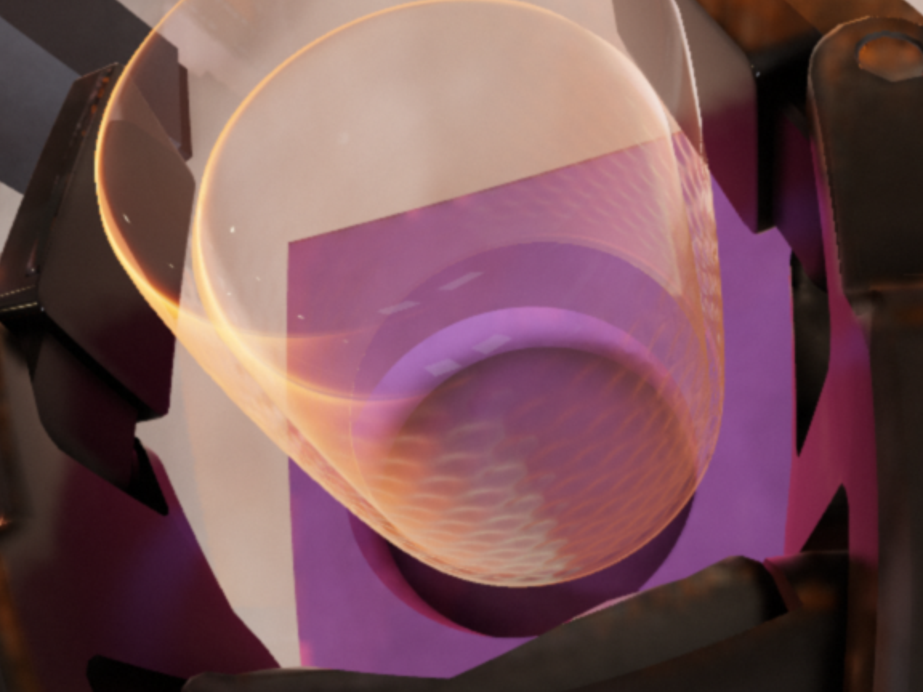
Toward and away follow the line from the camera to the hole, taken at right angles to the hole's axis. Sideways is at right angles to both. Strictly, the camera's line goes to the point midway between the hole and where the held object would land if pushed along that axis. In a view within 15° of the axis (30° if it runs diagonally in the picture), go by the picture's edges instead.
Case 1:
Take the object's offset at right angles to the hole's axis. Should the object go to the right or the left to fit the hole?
It should go to the left.
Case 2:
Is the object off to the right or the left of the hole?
It's off to the right.
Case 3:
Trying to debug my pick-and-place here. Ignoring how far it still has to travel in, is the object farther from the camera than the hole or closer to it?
Farther
